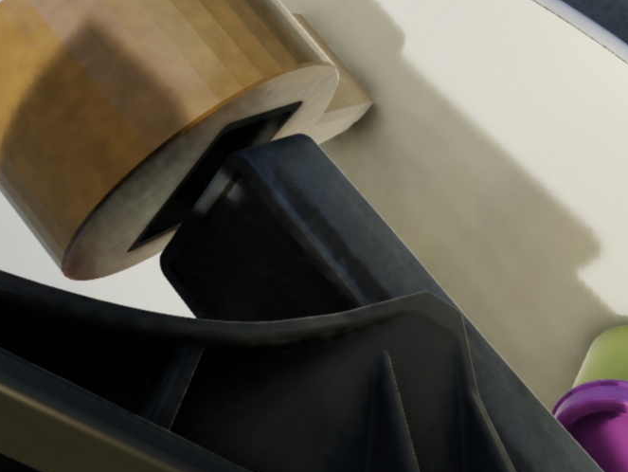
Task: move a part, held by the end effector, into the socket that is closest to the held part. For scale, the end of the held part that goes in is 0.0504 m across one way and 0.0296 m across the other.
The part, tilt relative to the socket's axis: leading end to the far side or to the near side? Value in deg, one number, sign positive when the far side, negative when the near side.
6
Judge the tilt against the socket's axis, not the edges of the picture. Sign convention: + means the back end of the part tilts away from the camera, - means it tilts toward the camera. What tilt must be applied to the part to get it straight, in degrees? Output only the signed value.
+6
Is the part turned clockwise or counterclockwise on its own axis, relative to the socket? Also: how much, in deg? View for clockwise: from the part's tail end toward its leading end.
0 deg
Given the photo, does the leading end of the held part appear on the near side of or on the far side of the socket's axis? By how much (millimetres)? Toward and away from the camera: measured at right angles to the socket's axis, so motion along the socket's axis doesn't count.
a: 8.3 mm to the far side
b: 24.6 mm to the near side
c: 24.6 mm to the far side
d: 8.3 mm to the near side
d
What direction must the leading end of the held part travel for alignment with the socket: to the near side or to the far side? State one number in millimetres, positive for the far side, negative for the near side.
8.3
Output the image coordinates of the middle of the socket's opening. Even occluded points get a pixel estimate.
[214, 177]
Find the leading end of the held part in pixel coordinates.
[227, 193]
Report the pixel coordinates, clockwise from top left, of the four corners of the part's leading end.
[229, 146], [300, 128], [224, 228], [154, 258]
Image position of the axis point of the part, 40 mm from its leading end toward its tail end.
[318, 304]
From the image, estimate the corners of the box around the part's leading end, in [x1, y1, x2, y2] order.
[154, 128, 300, 258]
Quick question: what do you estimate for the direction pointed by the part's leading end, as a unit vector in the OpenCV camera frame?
[-0.65, -0.74, 0.19]
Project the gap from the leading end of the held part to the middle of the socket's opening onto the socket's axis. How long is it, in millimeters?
7.9 mm
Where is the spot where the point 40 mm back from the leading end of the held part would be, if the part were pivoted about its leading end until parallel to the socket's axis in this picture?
[318, 306]
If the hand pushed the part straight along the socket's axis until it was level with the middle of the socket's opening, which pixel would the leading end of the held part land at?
[209, 171]
